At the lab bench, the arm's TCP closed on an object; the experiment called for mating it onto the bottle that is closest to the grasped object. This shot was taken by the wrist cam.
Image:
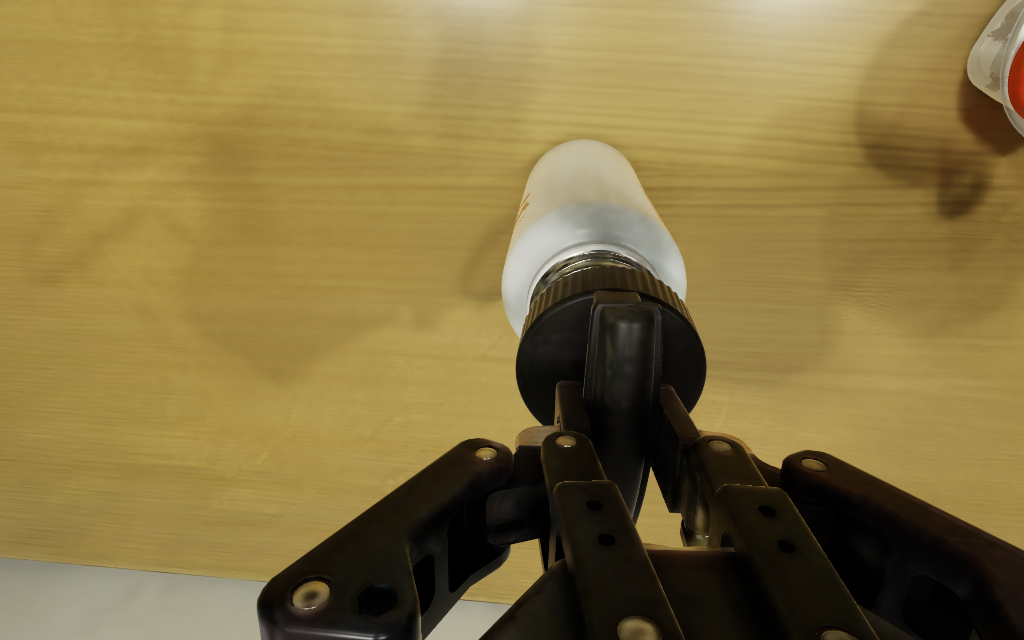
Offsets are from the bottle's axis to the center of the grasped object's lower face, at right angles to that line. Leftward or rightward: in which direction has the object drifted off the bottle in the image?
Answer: Rightward

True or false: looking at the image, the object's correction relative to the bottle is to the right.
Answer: False

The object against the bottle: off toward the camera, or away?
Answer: toward the camera

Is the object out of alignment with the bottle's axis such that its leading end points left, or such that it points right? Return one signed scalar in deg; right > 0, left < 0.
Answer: 1

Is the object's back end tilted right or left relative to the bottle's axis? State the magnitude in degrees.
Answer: 1° left

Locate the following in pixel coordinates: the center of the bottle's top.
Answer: (597, 328)

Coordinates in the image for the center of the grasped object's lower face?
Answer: (606, 345)

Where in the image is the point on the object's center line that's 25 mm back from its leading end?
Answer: (609, 379)

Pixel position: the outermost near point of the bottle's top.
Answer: (589, 265)

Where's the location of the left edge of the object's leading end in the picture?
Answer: (522, 354)

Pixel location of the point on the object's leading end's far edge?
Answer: (614, 414)

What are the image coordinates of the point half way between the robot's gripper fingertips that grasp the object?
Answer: (609, 410)

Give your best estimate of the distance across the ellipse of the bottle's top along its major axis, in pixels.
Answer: 136

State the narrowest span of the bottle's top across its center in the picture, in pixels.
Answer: 119

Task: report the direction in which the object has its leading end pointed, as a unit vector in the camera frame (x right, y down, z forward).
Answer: [0.11, -0.45, 0.89]

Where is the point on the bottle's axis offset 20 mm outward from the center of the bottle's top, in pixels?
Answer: (600, 351)

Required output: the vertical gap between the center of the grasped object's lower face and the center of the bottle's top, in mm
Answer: 20.5

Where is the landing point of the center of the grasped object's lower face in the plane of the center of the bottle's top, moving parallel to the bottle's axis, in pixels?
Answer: (602, 321)

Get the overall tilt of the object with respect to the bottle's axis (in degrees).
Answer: 1
